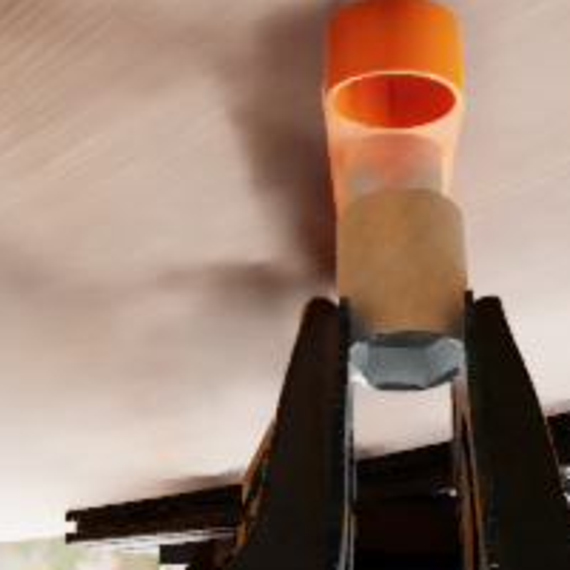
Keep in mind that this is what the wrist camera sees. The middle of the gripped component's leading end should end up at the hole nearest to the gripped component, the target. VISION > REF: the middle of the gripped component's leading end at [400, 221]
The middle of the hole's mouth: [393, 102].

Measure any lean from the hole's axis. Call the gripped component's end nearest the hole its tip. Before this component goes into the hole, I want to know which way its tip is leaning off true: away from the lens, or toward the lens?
Away from the lens
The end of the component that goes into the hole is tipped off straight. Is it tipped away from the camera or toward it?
away
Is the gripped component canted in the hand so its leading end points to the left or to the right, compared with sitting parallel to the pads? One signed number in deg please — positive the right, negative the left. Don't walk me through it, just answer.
-1
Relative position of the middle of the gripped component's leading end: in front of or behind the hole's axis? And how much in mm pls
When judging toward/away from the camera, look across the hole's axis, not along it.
0.3 mm behind
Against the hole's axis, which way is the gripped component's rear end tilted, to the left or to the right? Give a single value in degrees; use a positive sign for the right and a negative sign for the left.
1
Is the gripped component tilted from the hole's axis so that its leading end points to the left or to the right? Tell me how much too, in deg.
1 degree left
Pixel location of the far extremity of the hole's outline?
[394, 129]
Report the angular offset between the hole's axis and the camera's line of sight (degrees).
63
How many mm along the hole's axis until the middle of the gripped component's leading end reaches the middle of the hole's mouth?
16.7 mm
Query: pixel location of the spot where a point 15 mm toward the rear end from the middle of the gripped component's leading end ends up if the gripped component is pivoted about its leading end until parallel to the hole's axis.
[402, 335]
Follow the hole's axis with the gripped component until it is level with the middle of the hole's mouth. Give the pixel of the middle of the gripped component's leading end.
[397, 103]
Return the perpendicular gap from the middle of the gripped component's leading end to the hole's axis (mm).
0.6
